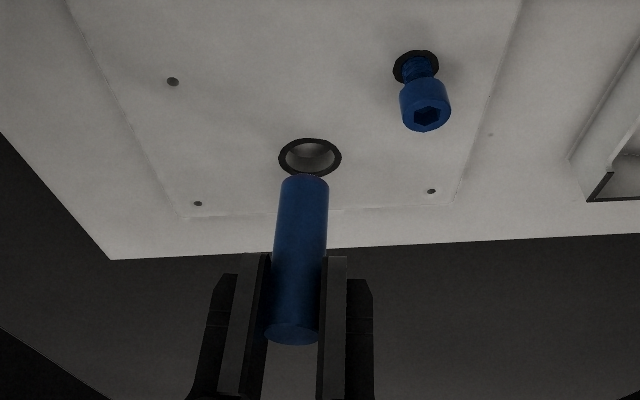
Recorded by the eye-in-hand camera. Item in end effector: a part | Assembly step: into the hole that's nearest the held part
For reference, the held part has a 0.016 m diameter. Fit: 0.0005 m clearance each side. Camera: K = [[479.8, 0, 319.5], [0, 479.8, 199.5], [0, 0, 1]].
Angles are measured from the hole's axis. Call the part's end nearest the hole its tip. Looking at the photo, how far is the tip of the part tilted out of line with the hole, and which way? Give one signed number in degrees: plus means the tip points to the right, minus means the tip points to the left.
5.4°

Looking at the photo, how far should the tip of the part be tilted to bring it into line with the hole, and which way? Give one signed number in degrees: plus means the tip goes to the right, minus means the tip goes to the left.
-5.4°

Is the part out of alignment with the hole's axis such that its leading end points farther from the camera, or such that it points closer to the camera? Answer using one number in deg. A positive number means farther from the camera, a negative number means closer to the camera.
1.0
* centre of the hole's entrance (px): (310, 159)
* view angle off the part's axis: 53.3°

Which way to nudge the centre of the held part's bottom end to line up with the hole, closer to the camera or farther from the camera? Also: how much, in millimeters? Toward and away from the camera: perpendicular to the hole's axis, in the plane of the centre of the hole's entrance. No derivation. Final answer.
2 mm farther

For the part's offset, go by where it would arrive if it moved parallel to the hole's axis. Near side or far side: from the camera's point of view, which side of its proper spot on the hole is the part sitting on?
Near side

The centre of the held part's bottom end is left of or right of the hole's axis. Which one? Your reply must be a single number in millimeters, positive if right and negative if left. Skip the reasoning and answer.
-2
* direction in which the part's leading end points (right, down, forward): [0.06, -0.81, 0.58]
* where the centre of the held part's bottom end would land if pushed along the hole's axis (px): (304, 156)
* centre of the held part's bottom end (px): (305, 187)
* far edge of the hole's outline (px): (310, 174)
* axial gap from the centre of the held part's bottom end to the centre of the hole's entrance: 13 mm
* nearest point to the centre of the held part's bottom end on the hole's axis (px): (311, 190)
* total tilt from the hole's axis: 5.5°
